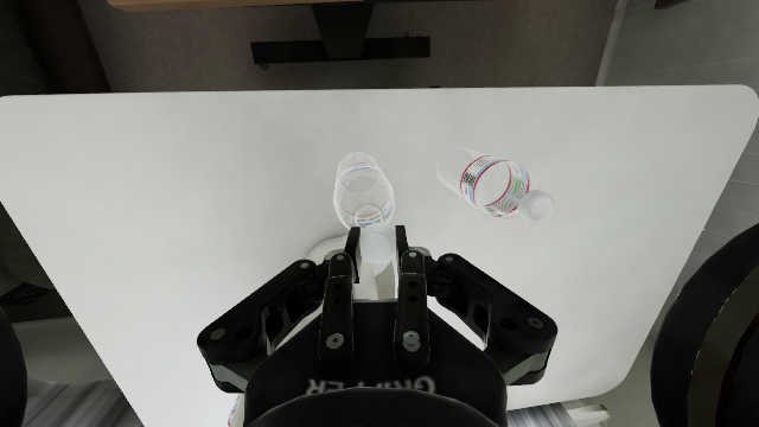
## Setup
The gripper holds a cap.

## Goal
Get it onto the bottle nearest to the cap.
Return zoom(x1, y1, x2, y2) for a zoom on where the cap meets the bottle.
zoom(310, 160, 430, 280)
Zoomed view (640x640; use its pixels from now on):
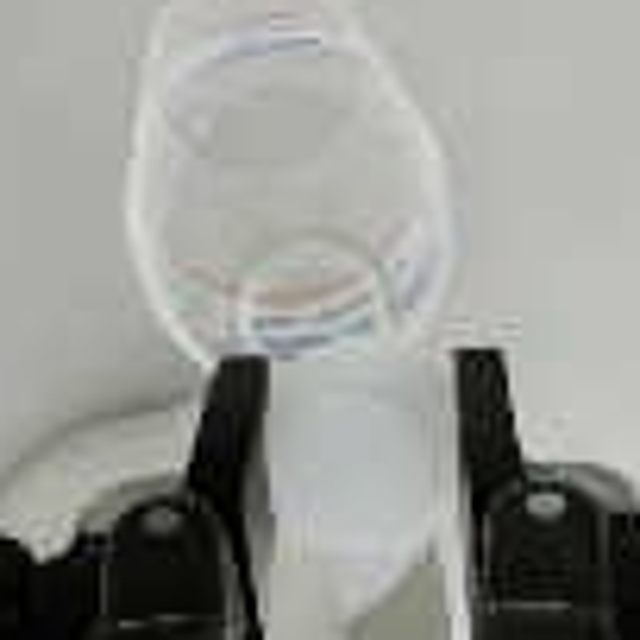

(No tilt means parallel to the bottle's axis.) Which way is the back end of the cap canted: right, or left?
It's canted left.

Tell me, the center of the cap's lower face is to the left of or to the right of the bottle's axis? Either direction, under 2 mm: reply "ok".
right

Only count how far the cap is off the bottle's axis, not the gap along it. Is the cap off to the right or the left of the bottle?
It's off to the right.

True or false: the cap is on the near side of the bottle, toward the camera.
False

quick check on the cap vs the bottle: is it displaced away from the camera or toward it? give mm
away from the camera, 2.9 mm

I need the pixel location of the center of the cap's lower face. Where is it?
[362, 426]

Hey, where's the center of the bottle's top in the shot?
[316, 334]

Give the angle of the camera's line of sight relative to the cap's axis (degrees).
31

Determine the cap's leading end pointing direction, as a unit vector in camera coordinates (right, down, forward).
[0.00, -0.42, 0.91]

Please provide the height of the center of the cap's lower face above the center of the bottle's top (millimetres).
26.9

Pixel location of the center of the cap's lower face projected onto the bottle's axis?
[334, 414]

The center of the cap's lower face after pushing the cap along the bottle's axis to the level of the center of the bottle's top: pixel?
[341, 345]

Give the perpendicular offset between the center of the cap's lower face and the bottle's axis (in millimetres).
4.5
